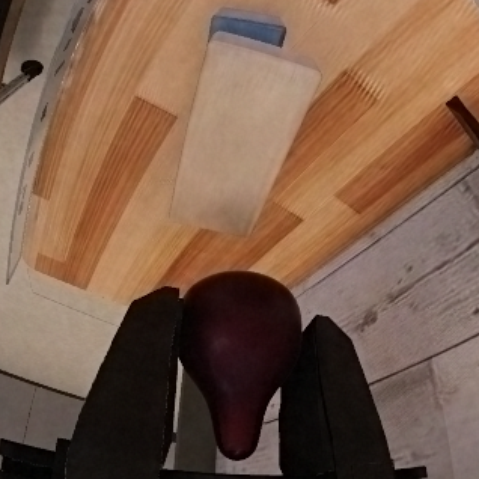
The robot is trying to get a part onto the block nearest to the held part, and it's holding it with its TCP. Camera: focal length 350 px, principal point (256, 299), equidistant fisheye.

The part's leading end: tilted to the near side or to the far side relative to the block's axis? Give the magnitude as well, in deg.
1° to the near side
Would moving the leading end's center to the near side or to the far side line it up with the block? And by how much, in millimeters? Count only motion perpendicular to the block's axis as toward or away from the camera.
24.9 mm to the near side
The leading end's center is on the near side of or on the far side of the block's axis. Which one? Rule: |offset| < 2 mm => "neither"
Far side
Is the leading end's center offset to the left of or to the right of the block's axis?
Right
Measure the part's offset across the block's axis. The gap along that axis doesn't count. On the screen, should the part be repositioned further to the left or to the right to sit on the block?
It should be repositioned further to the left.
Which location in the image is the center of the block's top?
(233, 156)
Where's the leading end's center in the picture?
(239, 296)
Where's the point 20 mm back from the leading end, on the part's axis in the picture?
(238, 364)
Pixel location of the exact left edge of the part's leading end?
(191, 294)
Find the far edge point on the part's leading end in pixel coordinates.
(237, 321)
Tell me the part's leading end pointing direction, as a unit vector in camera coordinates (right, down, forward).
[-0.01, -0.83, 0.56]
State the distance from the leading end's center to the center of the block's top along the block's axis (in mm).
29.5
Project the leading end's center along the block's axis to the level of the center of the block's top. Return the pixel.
(242, 222)
